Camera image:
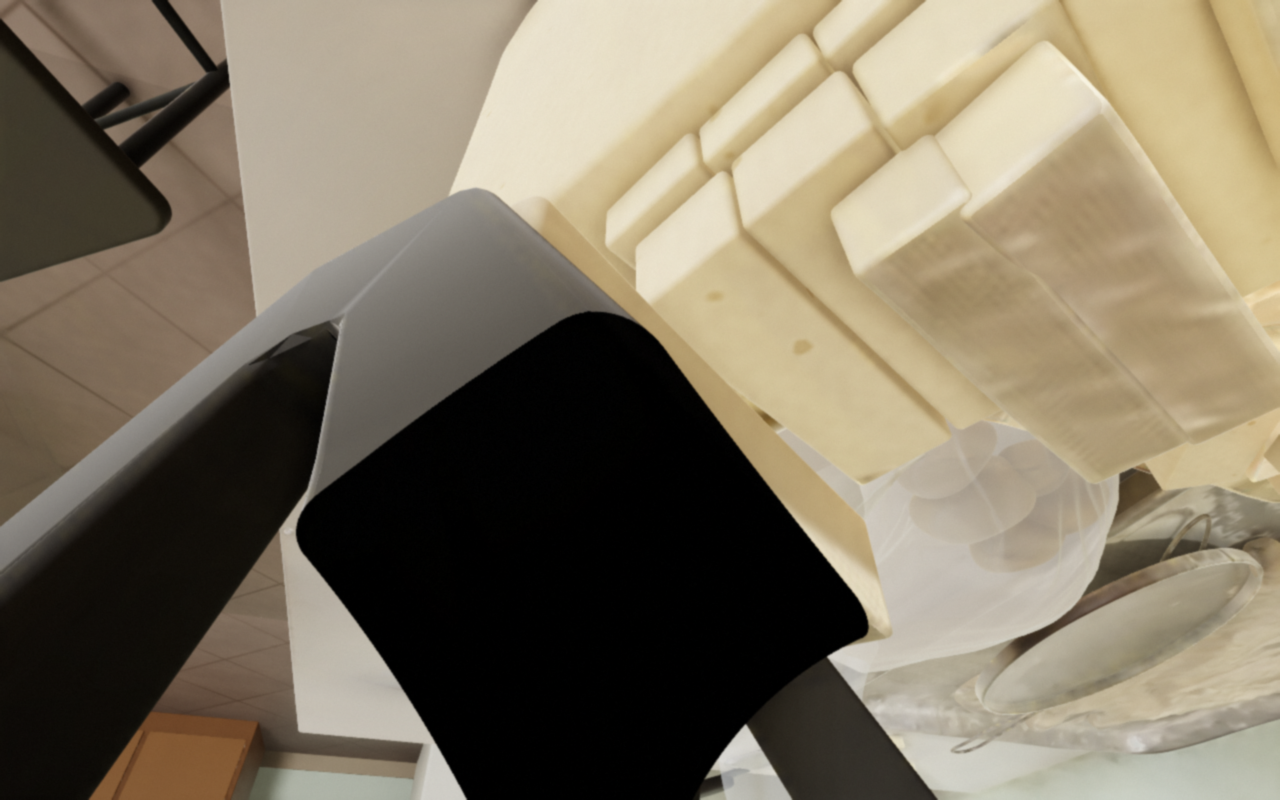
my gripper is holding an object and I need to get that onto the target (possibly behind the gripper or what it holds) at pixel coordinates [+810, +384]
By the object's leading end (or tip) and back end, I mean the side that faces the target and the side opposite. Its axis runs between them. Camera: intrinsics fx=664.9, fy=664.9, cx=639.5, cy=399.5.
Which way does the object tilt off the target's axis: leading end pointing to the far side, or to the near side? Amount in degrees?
1 degree to the far side
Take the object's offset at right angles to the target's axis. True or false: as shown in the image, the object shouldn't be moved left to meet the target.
True
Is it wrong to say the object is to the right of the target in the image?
Yes
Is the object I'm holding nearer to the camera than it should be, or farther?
It's nearer than it should be.
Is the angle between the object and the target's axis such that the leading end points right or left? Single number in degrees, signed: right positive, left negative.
+1
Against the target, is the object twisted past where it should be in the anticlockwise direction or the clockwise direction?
clockwise
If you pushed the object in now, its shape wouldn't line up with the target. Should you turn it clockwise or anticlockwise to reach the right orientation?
Turn it anticlockwise.
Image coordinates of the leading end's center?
[652, 421]
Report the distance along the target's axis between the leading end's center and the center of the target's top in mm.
18.9 mm
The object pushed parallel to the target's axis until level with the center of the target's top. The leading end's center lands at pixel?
[649, 291]
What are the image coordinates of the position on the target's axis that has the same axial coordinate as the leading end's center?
[842, 510]
